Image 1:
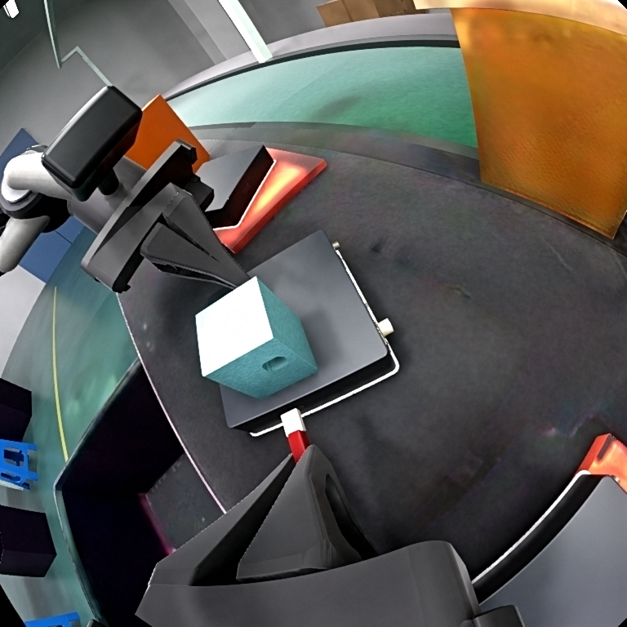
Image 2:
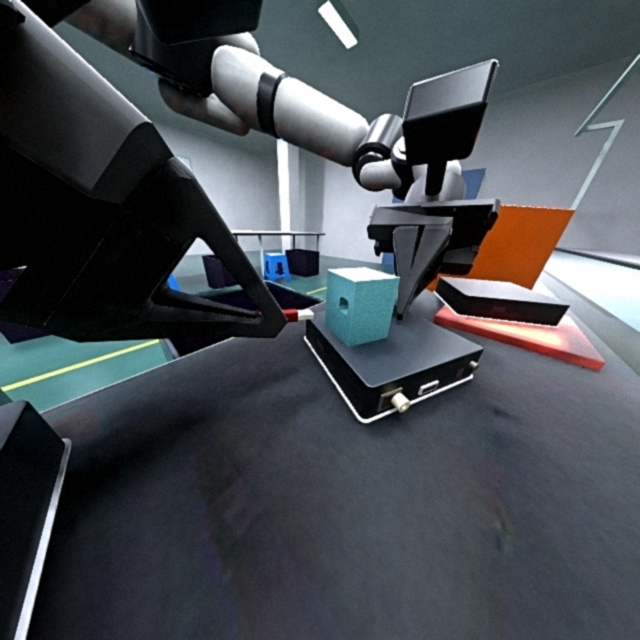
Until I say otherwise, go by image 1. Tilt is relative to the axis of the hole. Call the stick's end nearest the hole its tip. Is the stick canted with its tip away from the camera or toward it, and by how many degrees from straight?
Tip away from the camera, 5°
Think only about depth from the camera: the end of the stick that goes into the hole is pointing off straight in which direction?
Away from the camera
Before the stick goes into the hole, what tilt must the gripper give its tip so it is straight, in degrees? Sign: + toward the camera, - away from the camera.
+5°
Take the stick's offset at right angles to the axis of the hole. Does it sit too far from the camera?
Yes.
